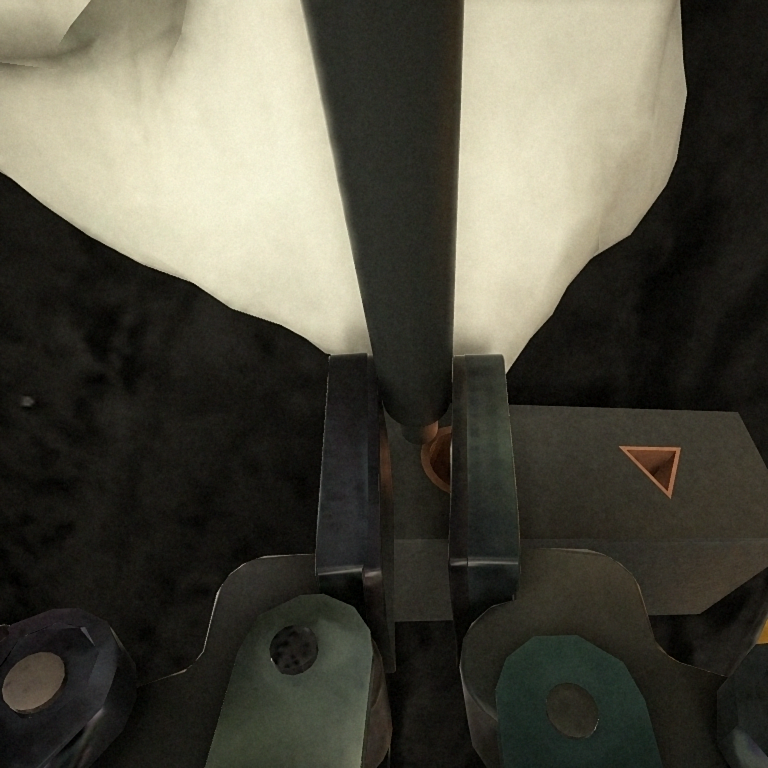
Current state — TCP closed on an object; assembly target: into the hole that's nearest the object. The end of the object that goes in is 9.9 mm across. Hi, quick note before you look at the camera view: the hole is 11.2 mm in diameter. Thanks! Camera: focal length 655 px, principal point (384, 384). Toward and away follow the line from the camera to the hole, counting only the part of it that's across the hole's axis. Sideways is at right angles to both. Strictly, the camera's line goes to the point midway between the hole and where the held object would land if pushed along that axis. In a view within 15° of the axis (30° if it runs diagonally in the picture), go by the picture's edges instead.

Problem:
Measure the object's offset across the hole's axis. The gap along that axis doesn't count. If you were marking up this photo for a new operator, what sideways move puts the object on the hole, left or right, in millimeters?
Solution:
Right, 8 mm
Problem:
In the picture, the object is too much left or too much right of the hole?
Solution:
Too much left
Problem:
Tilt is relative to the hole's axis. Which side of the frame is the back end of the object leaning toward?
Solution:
Left
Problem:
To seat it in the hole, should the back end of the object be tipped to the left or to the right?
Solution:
right
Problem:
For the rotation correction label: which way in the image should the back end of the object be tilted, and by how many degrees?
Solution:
Right, 7.0°
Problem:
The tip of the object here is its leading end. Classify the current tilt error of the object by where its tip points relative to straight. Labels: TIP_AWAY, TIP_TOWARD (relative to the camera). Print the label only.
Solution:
TIP_AWAY
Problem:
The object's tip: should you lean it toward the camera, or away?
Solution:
toward
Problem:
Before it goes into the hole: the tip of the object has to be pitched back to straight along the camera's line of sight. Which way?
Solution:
Toward the lens
